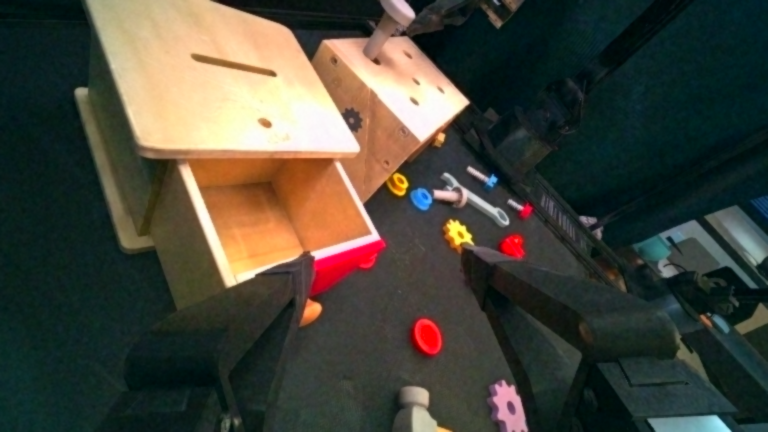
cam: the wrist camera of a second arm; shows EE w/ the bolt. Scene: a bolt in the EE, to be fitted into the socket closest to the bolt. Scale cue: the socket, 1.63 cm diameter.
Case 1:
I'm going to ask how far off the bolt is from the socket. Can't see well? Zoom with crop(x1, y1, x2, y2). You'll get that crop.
crop(340, 0, 440, 100)
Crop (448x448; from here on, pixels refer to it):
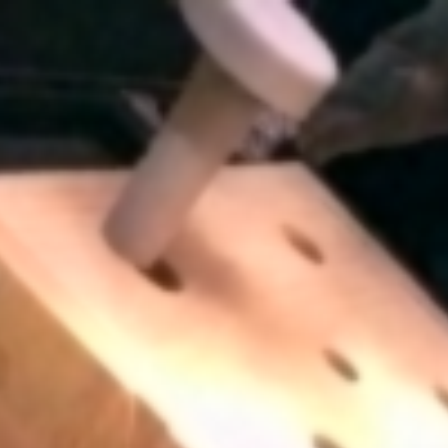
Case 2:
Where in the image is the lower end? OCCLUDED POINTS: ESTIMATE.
(125, 247)
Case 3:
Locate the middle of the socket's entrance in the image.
(152, 266)
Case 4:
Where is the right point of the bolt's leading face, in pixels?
(150, 267)
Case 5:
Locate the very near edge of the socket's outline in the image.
(145, 277)
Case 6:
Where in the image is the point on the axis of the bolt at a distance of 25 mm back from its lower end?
(189, 149)
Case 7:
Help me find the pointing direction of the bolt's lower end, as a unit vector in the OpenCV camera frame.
[-0.58, 0.53, 0.62]
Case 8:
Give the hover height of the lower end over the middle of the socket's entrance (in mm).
0.8
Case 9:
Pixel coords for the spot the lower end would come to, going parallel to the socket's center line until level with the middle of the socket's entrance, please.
(123, 249)
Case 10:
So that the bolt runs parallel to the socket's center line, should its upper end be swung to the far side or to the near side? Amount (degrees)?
1.0° to the far side
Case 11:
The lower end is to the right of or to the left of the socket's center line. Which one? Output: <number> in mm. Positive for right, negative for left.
-7.3
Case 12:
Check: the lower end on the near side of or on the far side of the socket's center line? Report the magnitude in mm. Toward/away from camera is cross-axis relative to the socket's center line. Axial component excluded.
Unclear from this view: somewhere between 14.0 mm to the near side and 2.0 mm to the near side. A closer look or another angle would help.
